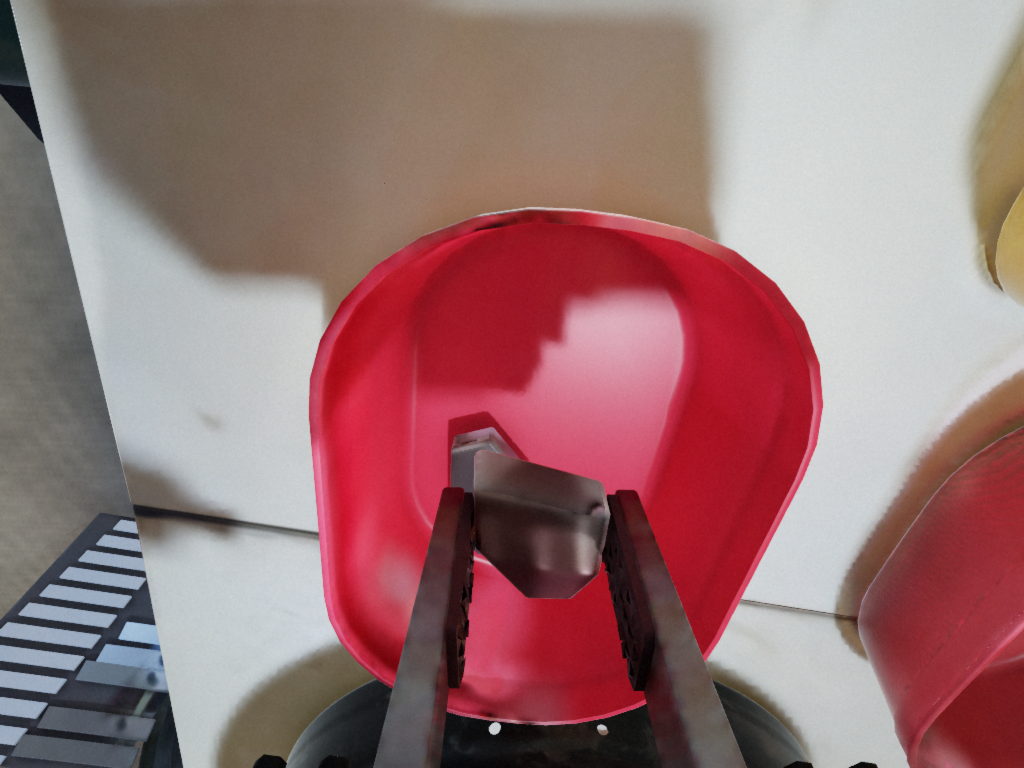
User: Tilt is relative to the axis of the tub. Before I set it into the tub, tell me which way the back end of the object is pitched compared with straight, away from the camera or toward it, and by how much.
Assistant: Away from the camera by 10°
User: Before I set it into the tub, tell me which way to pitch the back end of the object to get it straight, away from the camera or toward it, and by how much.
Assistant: Toward the camera by 10°
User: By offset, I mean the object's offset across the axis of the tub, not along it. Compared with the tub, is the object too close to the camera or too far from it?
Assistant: Too close
